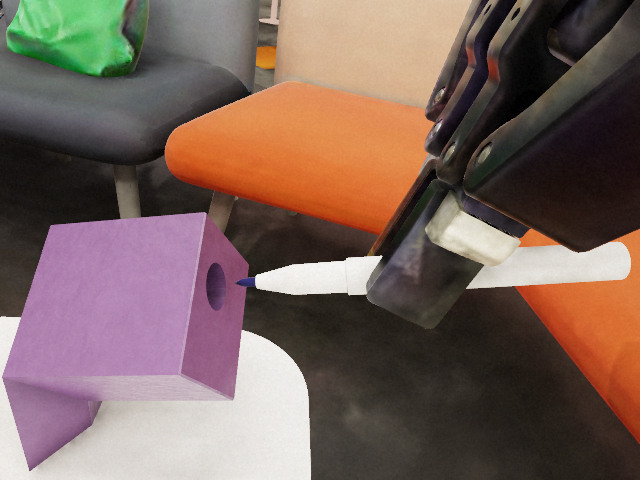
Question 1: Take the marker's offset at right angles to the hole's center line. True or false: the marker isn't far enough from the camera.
True

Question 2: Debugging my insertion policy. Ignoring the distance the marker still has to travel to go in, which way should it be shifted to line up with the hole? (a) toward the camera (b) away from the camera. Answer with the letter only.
b

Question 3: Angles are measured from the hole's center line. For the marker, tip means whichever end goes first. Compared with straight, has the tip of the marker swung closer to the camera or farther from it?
closer

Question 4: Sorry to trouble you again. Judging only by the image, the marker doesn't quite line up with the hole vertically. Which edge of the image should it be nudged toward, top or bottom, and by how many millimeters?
Bottom, 1 mm

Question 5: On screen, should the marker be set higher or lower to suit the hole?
lower

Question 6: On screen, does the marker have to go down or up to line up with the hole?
Down
